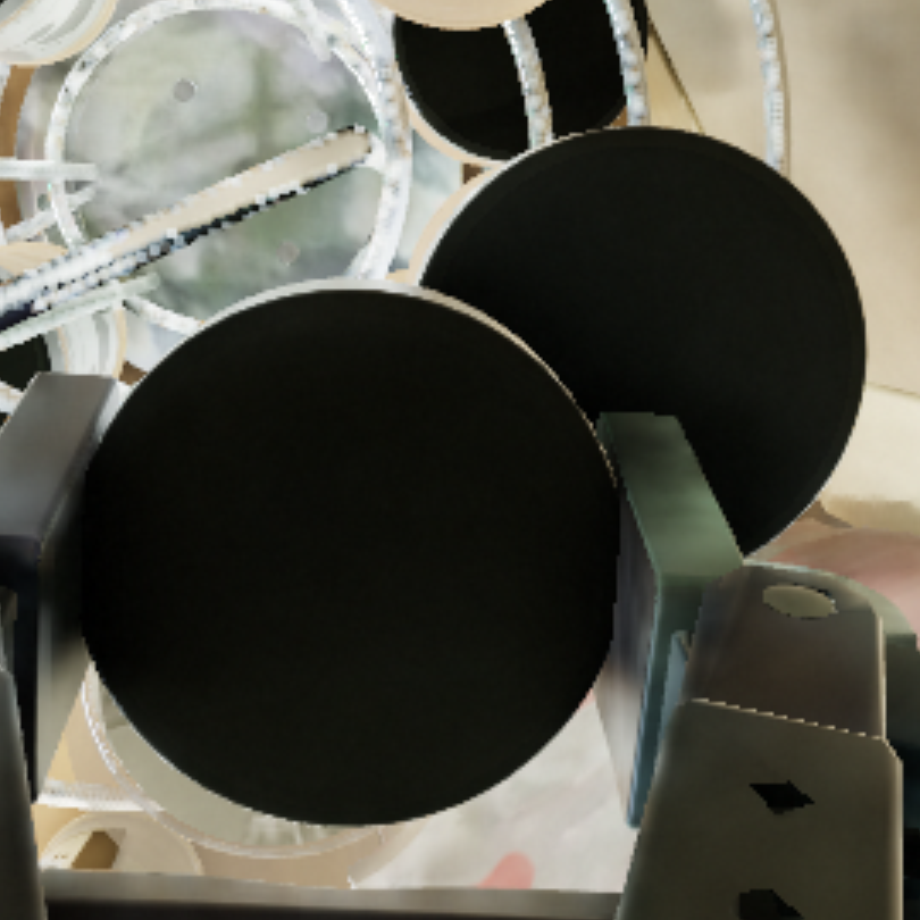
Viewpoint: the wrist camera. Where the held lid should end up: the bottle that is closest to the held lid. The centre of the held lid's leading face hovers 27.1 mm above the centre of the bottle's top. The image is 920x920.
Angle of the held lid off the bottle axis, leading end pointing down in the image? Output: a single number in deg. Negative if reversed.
-1
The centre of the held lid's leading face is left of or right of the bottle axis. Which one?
Right
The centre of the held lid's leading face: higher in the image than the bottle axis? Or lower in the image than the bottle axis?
Higher
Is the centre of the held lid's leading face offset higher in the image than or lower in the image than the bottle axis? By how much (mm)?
Higher, 22 mm
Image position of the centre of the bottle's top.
[272, 682]
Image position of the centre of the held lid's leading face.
[352, 533]
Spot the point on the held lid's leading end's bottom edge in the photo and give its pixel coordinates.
[354, 777]
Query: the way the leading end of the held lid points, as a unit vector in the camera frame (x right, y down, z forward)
[-0.05, -0.16, 0.99]
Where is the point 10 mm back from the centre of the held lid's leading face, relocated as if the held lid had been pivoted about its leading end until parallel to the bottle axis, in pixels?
[349, 560]
